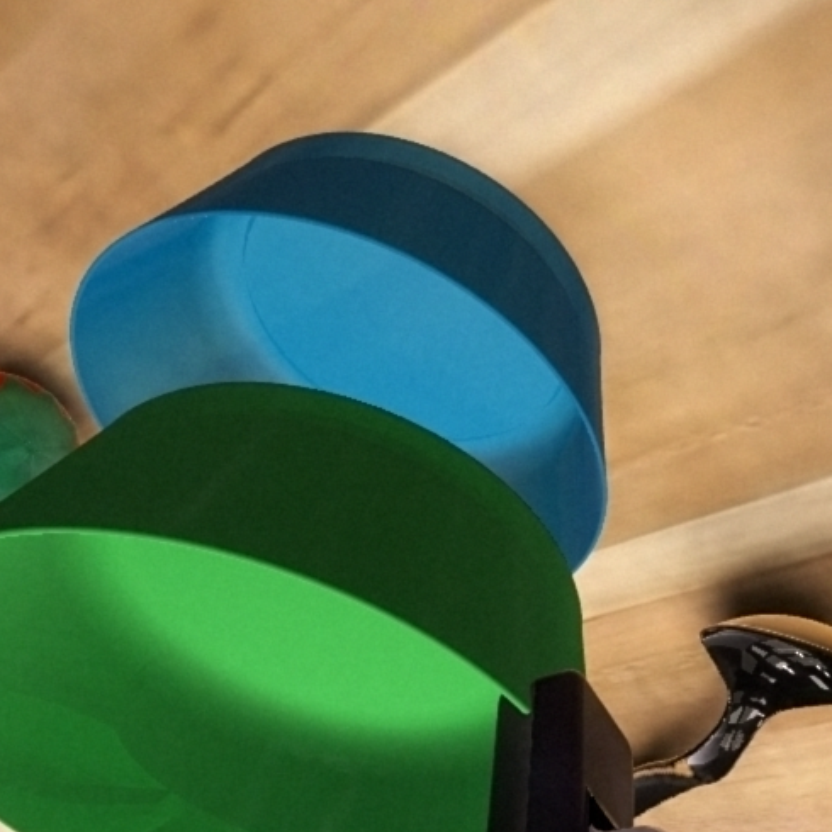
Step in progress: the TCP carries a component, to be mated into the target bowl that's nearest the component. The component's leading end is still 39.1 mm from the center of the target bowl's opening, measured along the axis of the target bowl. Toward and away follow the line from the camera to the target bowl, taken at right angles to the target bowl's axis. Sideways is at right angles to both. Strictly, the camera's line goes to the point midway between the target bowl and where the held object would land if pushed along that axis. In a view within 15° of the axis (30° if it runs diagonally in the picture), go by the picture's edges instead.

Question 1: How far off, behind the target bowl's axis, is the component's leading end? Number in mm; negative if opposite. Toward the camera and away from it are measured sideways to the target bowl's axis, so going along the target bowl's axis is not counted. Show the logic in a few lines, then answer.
Leading end at x=337, y=580, target bowl at x=341, y=449
Gap along the axis ≈ 39.1 mm
Pushed straight in, it lands at x=402, y=438
Its miss has a component of 37.0 px toward the viewer
Scale that way ≈ 2.9 px/mm
Offset = 37.0 / 2.9 = 12.8 mm
Final answer: -12.8

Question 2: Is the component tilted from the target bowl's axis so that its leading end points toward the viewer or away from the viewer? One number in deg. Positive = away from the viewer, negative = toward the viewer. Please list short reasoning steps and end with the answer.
If it were straight, the component would be seen about 58° from end-on
It's seen about 52° from end-on
Its tail end leans 58 - 52 = 6° toward the viewer, so its leading end points away from the viewer
Final answer: 6

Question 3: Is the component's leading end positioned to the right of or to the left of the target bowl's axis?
right

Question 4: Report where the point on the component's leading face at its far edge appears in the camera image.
x=277, y=697

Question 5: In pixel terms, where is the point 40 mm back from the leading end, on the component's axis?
x=260, y=752

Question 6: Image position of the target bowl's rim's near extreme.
x=423, y=264

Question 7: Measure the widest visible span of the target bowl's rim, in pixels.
563 px

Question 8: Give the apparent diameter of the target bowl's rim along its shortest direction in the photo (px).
338 px
